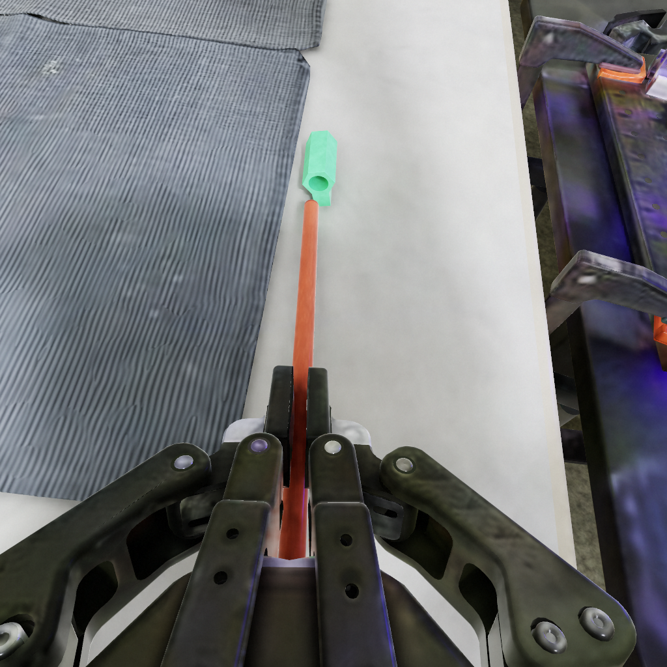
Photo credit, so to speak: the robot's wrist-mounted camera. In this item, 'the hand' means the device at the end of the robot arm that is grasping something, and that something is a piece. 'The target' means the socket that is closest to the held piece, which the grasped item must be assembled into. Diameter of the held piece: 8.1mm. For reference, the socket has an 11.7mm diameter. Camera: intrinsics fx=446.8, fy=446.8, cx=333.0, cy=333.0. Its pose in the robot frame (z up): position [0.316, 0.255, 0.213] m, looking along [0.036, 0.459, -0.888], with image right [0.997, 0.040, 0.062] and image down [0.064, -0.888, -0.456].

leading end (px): (311, 205)
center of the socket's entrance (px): (318, 183)
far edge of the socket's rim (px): (317, 191)
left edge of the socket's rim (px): (308, 182)
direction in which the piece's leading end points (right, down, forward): [0.00, -0.76, 0.66]
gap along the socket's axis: 22.4 mm
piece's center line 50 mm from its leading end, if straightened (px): (305, 280)
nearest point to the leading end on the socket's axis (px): (316, 212)
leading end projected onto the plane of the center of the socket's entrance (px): (314, 176)
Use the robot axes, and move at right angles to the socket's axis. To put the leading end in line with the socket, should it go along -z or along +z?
-z
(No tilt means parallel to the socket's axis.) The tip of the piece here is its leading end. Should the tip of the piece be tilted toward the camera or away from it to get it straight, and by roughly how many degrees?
Toward the camera, 14°
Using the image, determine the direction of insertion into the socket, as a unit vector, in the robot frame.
[0.00, 1.00, 0.00]
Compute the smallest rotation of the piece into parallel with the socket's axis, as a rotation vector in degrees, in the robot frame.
[14, 0, -1]
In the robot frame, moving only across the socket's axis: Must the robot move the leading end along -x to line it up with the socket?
no
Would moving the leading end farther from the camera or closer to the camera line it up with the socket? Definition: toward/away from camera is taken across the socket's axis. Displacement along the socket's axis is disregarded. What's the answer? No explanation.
farther
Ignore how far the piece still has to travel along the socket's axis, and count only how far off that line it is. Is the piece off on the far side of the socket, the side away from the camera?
No
